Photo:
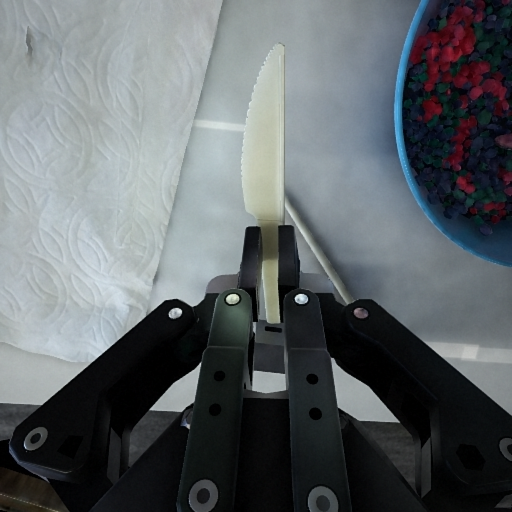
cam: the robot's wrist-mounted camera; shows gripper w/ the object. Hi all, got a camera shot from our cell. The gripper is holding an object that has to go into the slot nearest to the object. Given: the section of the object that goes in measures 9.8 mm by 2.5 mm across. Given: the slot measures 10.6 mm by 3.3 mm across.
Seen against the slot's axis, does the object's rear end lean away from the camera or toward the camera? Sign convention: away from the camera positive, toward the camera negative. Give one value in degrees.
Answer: -4

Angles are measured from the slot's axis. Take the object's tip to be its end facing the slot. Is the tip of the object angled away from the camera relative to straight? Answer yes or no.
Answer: yes

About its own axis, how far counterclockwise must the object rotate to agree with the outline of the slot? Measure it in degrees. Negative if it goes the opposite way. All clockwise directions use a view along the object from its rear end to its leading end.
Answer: -2

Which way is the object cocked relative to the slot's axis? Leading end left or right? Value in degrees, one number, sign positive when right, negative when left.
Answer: 11

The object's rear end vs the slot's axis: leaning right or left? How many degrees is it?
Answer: 11° left

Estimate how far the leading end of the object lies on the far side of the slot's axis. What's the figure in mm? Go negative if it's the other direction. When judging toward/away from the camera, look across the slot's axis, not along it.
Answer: 2.5
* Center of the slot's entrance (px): (273, 329)
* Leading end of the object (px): (274, 322)
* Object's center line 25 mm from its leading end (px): (273, 297)
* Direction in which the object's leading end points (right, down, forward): [0.06, 0.67, 0.74]
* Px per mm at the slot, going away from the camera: 1.4
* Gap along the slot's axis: 4.1 mm
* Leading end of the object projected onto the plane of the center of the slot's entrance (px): (273, 325)
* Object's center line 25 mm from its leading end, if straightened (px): (283, 297)
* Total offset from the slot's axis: 2.6 mm
